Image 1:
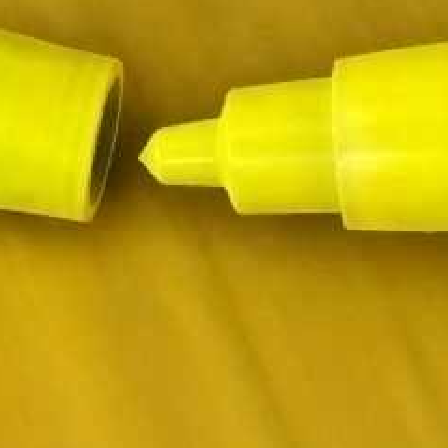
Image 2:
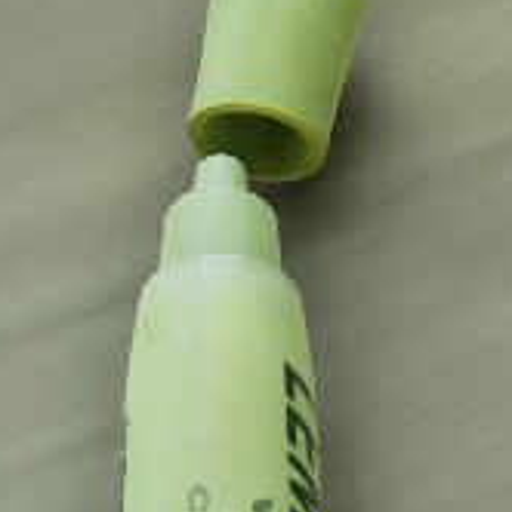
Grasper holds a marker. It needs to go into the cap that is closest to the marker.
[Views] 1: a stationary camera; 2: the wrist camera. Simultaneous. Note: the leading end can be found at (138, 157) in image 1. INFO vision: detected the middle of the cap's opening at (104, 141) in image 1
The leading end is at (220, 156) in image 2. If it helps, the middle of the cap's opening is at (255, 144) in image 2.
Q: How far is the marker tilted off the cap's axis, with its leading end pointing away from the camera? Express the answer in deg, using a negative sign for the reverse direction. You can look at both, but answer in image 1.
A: 1
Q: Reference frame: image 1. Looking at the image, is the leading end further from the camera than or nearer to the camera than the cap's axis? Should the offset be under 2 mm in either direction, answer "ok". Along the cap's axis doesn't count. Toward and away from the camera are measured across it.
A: nearer
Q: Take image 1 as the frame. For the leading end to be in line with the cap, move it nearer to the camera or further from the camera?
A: further
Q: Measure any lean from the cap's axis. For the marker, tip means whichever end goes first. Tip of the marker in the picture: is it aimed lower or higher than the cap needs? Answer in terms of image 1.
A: lower
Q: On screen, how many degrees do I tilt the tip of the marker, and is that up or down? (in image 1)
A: 15°, up
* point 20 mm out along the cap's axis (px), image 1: (312, 182)
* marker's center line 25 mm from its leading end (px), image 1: (404, 139)
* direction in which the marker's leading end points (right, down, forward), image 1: [-0.99, 0.06, 0.16]
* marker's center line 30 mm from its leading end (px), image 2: (220, 400)
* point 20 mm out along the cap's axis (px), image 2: (218, 306)
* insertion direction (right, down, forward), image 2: [0.24, -0.75, 0.62]
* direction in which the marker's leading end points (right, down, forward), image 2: [0.05, -0.64, 0.76]
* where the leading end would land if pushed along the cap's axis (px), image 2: (228, 127)
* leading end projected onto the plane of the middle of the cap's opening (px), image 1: (98, 149)
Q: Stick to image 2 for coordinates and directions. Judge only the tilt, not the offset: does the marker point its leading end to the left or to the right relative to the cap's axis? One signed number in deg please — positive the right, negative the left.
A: -10
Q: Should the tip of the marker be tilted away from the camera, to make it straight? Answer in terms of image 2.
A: No
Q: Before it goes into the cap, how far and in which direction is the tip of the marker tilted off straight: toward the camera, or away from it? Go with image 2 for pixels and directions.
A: 11° away from the camera
